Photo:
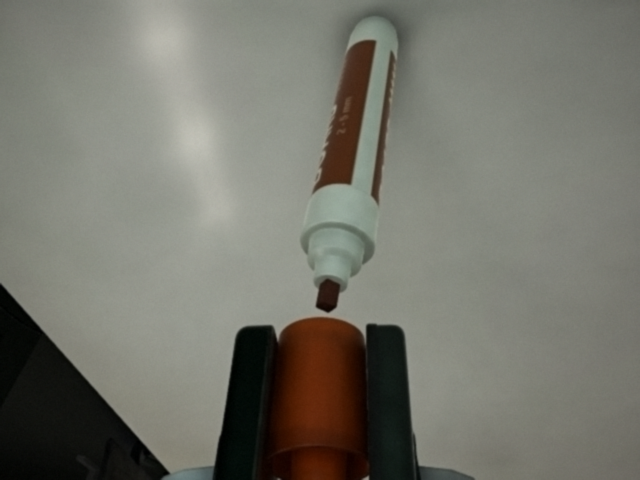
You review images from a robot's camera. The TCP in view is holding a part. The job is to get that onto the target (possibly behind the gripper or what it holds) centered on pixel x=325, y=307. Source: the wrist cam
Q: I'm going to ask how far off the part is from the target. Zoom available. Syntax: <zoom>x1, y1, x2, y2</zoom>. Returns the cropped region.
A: <zoom>220, 220, 480, 480</zoom>
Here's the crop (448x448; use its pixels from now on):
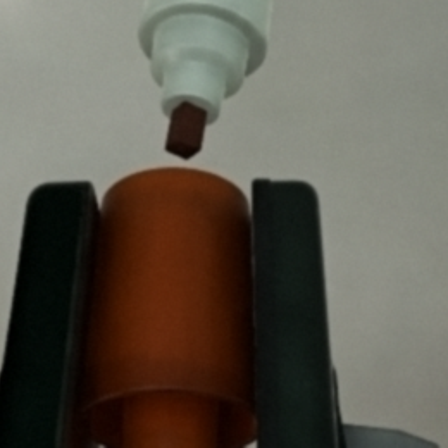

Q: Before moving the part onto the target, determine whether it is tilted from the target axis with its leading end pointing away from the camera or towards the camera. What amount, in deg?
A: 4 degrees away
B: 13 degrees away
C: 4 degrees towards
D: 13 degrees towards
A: A

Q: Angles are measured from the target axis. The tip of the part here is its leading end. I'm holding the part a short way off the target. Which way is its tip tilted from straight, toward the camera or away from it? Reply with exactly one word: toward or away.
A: away

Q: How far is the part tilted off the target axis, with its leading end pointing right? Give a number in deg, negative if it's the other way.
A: -8

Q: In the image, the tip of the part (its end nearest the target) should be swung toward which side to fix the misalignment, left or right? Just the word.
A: right

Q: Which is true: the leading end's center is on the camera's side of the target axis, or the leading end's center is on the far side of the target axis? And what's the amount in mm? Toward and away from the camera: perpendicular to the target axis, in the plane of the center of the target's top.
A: far side, 1.9 mm

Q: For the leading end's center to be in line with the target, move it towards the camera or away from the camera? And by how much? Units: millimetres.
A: towards, 1.9 mm
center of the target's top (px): (182, 150)
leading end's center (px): (175, 208)
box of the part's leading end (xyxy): [100, 165, 250, 246]
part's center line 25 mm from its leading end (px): (170, 419)
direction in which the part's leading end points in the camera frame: [0.02, -0.73, 0.68]
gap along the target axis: 7.0 mm
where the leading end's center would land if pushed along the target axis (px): (184, 159)
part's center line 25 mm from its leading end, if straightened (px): (137, 421)
